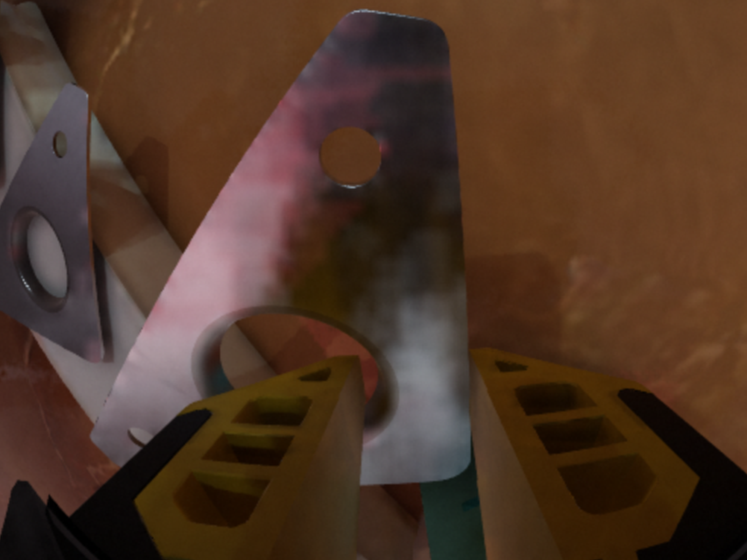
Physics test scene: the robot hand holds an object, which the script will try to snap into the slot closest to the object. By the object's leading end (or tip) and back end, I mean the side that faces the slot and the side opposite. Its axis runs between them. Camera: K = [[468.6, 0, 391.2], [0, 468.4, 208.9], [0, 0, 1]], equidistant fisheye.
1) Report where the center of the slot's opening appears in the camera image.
(505,487)
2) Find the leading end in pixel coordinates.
(460,470)
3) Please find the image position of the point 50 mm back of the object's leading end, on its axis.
(282,383)
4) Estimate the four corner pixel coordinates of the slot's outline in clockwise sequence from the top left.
(461,503), (549,458), (552,467), (463,512)
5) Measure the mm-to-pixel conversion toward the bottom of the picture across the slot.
3.6
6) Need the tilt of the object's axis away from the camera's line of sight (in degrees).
52 deg
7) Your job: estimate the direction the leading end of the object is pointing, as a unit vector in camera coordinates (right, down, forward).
[0.79, 0.57, 0.24]
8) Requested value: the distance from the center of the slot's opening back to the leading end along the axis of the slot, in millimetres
16.6 mm
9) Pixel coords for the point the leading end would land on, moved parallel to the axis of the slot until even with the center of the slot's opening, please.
(496,484)
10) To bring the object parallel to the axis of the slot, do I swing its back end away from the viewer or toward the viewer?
toward
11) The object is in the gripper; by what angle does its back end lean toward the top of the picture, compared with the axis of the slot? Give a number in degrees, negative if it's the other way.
1
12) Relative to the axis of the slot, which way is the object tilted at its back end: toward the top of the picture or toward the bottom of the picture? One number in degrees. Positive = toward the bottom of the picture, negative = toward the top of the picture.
-1
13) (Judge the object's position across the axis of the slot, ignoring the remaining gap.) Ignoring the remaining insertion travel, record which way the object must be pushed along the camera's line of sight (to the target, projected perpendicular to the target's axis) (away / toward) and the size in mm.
Toward, 3.0 mm
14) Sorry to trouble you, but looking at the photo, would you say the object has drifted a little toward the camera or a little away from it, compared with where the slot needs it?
away
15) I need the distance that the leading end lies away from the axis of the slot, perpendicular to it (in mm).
3.0 mm
